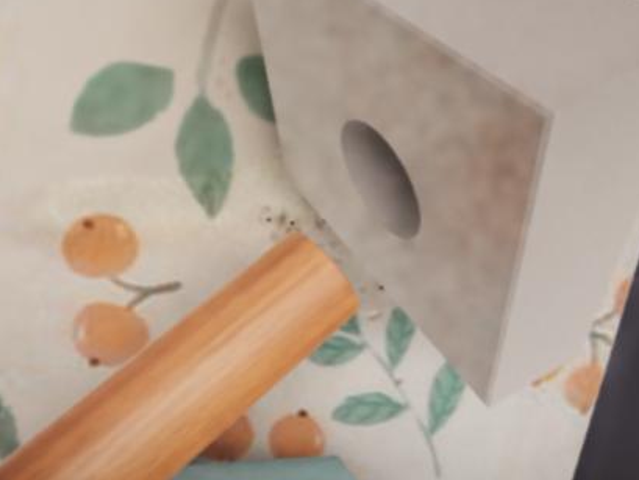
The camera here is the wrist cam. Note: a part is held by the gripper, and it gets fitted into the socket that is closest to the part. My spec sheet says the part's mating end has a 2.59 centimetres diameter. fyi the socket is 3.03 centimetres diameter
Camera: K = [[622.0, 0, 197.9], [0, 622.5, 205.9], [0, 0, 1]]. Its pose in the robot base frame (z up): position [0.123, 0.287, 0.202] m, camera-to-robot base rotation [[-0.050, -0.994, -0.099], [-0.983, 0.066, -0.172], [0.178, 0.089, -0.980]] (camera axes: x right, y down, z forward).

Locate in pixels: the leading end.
(324, 270)

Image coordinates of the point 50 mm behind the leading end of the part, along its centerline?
(166, 402)

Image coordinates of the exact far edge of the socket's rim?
(358, 193)

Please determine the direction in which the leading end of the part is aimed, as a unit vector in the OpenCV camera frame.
[0.78, -0.61, 0.15]

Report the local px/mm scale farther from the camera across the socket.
1.7

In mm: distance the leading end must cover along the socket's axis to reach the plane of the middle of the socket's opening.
17.0 mm

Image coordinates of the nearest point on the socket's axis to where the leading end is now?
(314, 213)

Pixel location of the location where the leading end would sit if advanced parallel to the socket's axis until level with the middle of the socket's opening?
(382, 239)

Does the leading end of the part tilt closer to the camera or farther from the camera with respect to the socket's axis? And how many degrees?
0 degrees

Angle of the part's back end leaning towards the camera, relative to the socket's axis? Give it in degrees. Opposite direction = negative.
0

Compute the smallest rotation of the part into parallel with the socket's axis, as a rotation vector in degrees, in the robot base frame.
[-3, -1, -11]

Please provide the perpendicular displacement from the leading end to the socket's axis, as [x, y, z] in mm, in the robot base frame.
[15.9, 6.7, 11.9]

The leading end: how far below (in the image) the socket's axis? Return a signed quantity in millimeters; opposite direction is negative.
12.9

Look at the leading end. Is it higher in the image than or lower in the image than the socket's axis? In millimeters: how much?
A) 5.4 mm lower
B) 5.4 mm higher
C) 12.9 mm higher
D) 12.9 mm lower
D

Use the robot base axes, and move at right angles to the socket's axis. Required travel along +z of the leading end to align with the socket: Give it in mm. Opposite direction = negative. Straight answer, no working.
11.9

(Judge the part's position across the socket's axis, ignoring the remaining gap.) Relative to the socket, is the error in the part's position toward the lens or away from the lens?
Away from the lens

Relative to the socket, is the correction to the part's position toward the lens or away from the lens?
Toward the lens
